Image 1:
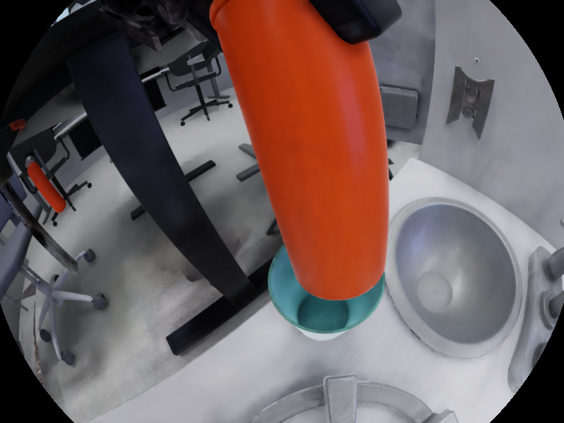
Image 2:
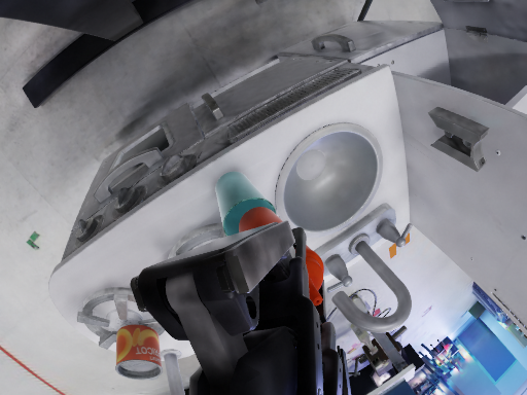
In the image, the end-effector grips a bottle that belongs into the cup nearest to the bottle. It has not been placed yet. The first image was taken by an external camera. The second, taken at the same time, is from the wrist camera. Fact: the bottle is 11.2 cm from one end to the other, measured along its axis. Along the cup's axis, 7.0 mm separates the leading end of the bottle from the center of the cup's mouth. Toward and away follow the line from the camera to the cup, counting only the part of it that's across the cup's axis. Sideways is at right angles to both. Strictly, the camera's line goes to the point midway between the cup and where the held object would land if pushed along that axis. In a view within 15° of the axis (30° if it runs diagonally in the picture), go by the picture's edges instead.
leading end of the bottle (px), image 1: x=339, y=262
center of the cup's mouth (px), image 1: x=326, y=274
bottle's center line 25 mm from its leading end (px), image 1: x=332, y=207
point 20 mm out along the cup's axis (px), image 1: x=328, y=247
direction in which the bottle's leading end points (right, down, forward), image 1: [0.26, 0.82, 0.50]
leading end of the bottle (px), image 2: x=258, y=225
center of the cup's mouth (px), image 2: x=250, y=221
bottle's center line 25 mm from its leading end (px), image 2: x=266, y=237
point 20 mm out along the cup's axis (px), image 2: x=257, y=235
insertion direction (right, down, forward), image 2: [-0.33, -0.49, 0.80]
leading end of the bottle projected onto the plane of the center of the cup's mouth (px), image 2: x=255, y=221
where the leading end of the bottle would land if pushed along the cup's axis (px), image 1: x=338, y=270

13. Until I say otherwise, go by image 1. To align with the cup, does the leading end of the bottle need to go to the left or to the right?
left

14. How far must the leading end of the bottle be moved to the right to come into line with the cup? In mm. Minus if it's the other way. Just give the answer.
-4

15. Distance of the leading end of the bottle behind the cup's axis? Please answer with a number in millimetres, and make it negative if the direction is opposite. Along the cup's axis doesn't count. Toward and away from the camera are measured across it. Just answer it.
2

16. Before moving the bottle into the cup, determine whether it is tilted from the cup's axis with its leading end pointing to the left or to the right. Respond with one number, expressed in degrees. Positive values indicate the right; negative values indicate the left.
10.0

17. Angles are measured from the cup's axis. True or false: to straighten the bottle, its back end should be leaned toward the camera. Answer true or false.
true

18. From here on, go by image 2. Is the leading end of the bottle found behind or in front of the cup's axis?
behind

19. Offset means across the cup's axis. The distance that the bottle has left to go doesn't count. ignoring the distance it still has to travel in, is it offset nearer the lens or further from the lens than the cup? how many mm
further from the lens, 2 mm
